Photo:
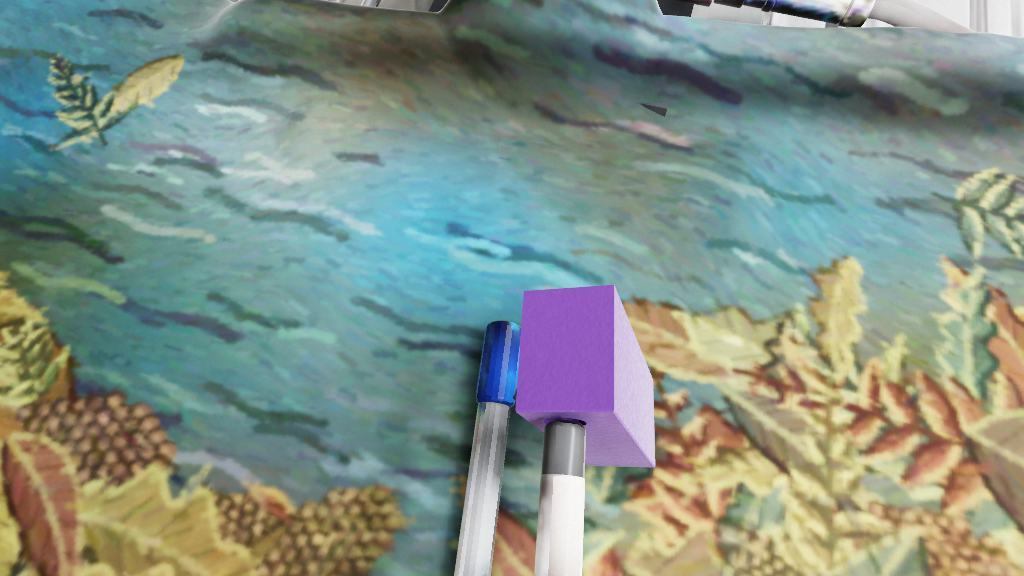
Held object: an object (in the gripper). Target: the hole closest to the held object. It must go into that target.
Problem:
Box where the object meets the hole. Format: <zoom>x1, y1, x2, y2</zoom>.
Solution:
<zoom>390, 326, 640, 576</zoom>
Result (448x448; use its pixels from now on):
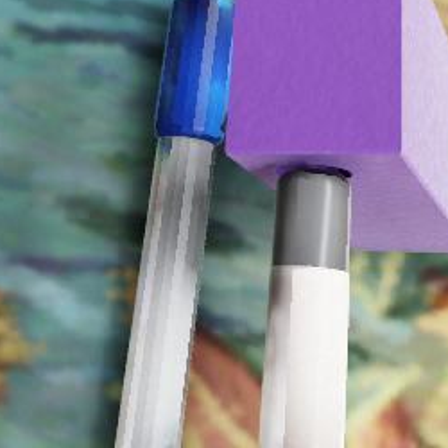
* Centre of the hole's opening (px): [312, 172]
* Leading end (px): [314, 173]
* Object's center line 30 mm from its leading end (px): [304, 375]
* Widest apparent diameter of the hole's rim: 79 px
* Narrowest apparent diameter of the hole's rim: 16 px
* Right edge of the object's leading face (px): [350, 175]
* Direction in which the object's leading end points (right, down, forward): [0.08, -0.92, 0.39]
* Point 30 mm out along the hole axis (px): [305, 367]
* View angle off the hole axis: 78°
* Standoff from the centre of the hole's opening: 1 mm
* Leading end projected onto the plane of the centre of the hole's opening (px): [314, 165]

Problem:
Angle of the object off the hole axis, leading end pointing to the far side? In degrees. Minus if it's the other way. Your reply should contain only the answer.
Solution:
-1

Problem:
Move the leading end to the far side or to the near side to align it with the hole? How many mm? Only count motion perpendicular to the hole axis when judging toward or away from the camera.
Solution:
Far side, 6 mm
